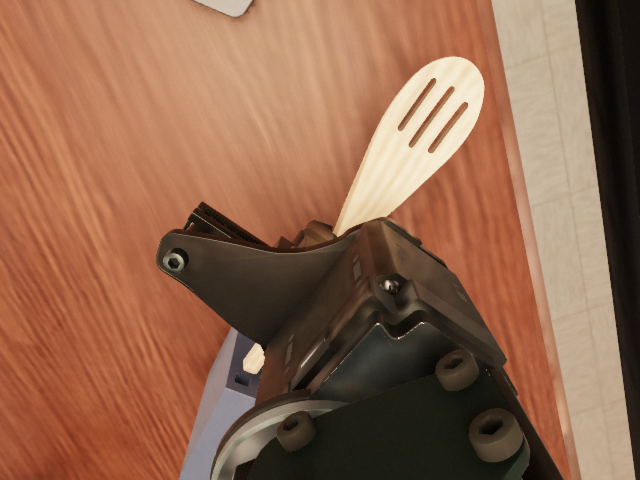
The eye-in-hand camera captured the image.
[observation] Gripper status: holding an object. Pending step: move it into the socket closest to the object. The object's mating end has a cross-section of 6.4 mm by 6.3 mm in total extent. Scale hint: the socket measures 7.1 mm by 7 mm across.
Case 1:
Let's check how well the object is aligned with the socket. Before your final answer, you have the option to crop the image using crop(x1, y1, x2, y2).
crop(180, 310, 280, 410)
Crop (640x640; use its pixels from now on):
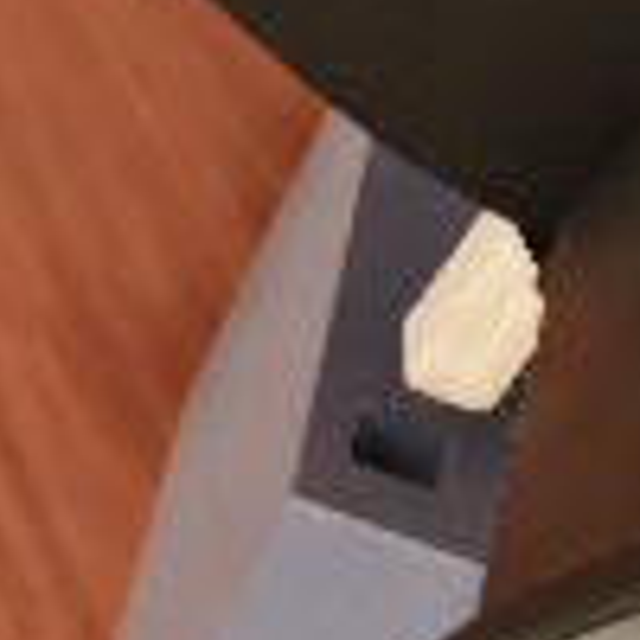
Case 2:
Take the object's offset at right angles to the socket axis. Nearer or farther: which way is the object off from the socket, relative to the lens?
Farther
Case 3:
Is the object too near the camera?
No
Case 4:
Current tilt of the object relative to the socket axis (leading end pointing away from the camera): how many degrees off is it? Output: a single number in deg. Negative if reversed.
1
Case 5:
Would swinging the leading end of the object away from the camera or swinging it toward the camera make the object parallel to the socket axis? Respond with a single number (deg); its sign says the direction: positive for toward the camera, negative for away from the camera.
1
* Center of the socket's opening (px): (407, 444)
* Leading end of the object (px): (441, 372)
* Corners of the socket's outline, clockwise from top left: (363, 392), (461, 429), (452, 498), (350, 459)
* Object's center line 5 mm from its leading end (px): (480, 319)
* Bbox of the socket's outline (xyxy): [350, 392, 461, 498]
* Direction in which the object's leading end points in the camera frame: [-0.55, 0.78, 0.30]
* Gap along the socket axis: 0.003 m
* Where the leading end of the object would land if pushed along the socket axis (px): (423, 408)
